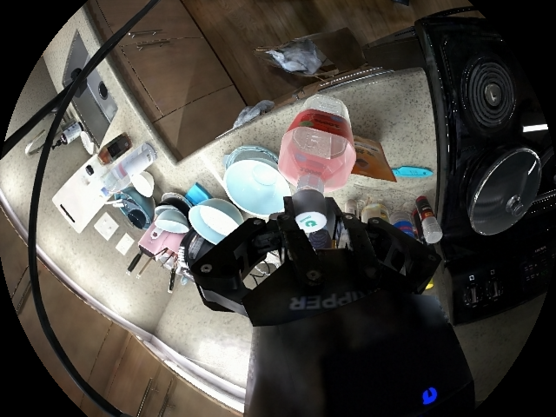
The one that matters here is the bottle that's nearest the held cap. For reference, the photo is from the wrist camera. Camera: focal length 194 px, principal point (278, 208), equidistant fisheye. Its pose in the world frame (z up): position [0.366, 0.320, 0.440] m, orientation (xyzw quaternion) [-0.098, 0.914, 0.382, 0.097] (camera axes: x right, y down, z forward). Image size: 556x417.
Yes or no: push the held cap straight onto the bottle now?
No. Tilt the held cap's rear end 15° left and 4° toward the camera, pivoting on its leading end. Then slide it straight on.
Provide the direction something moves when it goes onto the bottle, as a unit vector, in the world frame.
[0.00, 0.00, -1.00]
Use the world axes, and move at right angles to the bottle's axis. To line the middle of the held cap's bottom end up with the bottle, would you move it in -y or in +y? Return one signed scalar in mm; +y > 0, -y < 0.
0.1
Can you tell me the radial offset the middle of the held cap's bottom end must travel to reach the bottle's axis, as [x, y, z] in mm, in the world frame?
[0.1, 0.1, 0.0]
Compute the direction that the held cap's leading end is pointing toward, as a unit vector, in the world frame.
[0.26, -0.05, -0.96]
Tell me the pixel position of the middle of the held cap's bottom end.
(306, 202)
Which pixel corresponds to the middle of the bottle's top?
(308, 197)
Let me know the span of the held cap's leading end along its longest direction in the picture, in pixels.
36
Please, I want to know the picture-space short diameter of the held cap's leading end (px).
24
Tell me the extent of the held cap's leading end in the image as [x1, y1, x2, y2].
[288, 189, 324, 213]
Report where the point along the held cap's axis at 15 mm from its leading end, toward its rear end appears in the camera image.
(308, 215)
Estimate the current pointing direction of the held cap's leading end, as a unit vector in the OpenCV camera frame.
[0.00, -0.75, 0.66]
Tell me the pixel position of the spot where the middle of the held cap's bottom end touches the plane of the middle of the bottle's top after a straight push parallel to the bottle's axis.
(308, 197)
